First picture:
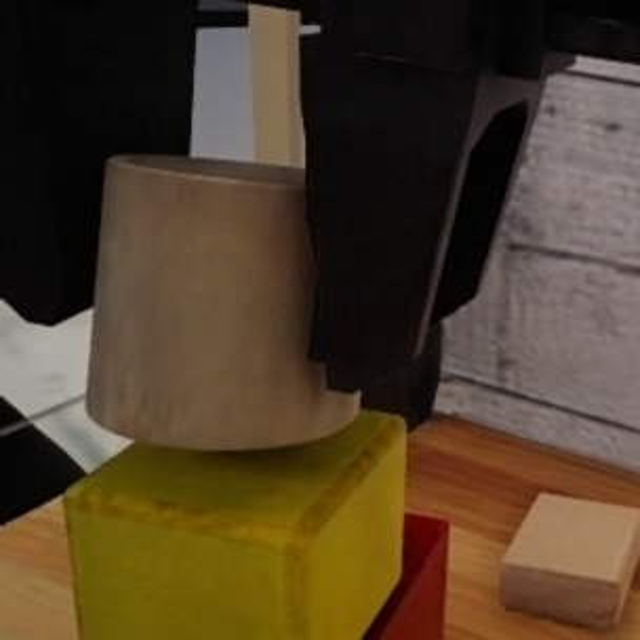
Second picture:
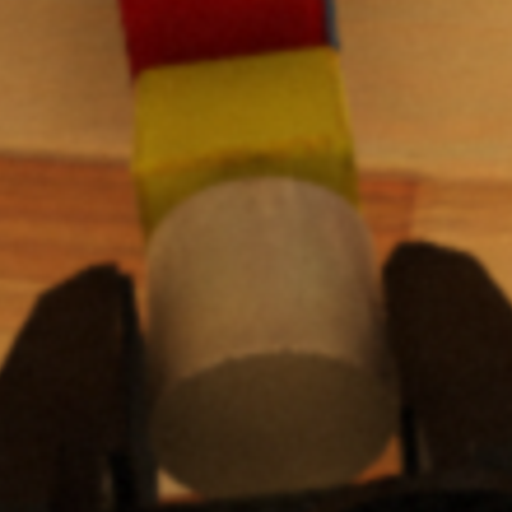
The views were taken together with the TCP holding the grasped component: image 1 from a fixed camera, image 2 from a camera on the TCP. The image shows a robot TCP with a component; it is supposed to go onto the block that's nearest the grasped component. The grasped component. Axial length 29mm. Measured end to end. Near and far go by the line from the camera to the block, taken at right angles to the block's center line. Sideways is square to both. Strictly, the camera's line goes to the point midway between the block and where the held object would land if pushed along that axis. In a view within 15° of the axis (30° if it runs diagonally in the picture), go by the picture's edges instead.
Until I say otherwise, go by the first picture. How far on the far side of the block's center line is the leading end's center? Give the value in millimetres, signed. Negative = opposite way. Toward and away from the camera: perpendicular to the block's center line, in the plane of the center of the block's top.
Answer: -1.9

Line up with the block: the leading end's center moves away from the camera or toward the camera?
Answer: Away

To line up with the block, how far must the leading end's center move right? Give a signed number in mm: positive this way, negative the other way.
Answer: 2.1

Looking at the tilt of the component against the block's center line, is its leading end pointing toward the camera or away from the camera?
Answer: Toward

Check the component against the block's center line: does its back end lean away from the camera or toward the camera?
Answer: Away

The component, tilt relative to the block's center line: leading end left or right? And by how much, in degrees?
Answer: Left, 8 degrees

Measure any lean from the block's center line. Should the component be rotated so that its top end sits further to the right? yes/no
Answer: no
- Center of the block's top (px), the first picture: (251, 445)
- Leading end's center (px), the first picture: (230, 407)
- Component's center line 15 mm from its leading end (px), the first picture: (243, 286)
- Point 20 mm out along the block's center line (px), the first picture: (244, 300)
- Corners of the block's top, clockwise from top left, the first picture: (54, 491), (216, 375), (407, 408), (298, 536)
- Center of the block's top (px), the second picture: (256, 248)
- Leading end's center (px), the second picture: (260, 258)
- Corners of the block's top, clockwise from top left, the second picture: (130, 169), (352, 138), (375, 321), (165, 350)
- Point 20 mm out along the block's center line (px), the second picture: (262, 334)
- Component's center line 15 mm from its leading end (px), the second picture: (266, 344)
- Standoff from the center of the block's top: 6.9 mm
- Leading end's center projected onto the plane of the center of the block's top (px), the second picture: (258, 230)
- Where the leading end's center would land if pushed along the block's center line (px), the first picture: (233, 455)
